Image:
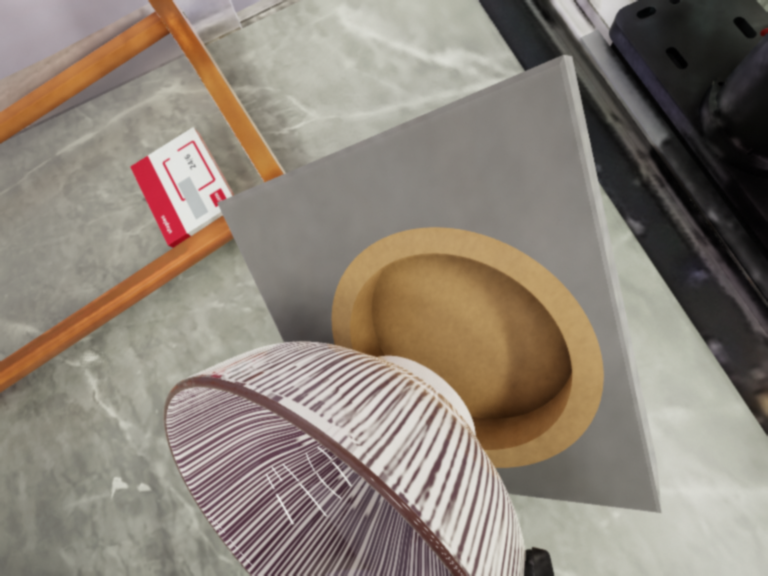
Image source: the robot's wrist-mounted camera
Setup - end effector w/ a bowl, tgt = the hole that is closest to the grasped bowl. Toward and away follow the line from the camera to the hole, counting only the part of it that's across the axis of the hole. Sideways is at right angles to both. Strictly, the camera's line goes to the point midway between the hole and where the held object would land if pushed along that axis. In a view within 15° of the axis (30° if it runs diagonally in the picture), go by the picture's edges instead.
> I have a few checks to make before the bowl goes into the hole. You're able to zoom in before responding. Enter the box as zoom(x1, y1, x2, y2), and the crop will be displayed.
zoom(150, 116, 610, 576)
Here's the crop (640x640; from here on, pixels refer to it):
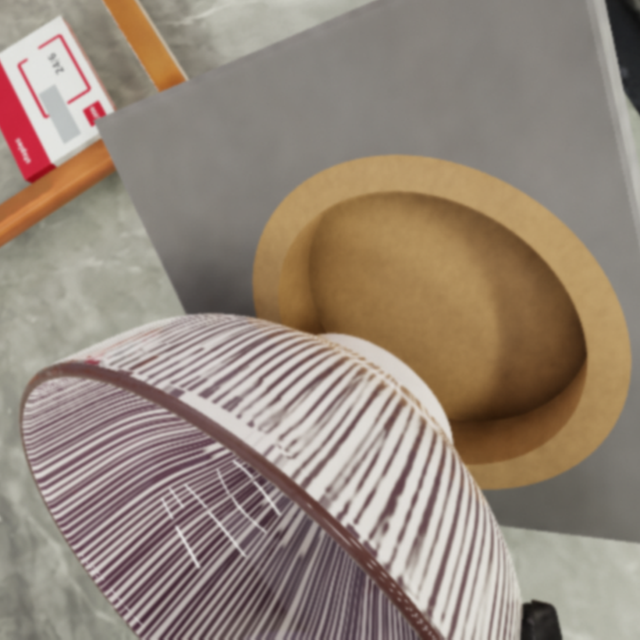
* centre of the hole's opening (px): (414,339)
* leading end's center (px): (365,410)
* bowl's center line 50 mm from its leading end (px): (244,572)
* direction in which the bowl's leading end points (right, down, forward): [0.54, -0.44, 0.72]
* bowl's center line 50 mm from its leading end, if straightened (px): (264,577)
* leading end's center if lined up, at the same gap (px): (410,346)
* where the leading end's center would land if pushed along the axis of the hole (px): (369,403)

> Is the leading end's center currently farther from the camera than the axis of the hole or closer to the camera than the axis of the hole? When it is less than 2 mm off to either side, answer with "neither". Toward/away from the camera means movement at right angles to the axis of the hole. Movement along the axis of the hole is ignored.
farther

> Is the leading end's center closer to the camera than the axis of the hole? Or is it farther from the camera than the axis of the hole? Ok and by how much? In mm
farther, 27.3 mm

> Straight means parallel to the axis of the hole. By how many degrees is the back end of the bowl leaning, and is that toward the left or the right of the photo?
4.4°, toward the left.

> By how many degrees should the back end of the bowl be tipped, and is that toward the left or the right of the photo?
4.4°, toward the right.

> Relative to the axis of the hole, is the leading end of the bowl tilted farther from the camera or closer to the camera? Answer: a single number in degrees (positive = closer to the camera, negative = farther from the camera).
4.6

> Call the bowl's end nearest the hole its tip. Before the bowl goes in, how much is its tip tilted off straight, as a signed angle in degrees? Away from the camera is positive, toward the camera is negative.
-4.6°
